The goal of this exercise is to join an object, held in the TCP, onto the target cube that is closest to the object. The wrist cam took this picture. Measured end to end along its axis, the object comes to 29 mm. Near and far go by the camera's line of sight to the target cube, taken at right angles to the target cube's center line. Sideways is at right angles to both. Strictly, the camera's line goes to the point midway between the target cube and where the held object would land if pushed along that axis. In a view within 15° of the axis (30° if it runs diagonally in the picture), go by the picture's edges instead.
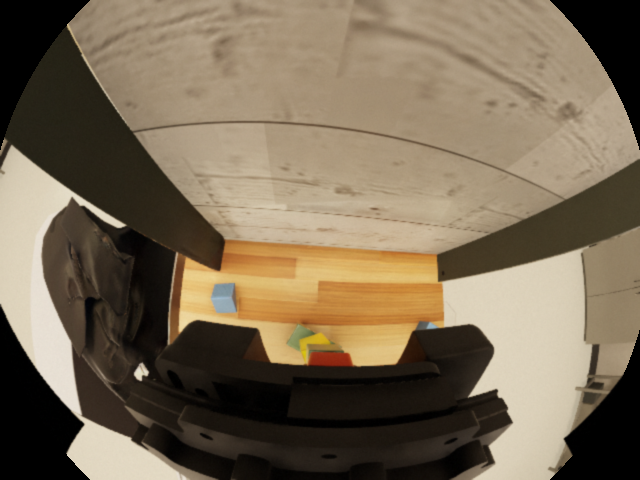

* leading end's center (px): (329, 370)
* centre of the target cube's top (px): (325, 367)
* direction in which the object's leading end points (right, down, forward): [0.04, 0.18, 0.98]

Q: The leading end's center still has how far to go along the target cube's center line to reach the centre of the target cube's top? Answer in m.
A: Hard to tell from this far: roughly 0.0060 to 0.0260 m. A closer look would help.
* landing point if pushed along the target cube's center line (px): (325, 363)

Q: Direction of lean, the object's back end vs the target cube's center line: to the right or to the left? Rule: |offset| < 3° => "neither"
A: left

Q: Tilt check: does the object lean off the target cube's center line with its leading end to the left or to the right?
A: right

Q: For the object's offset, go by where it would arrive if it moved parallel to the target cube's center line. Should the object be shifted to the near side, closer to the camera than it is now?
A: No
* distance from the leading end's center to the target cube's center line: 0.0031 m
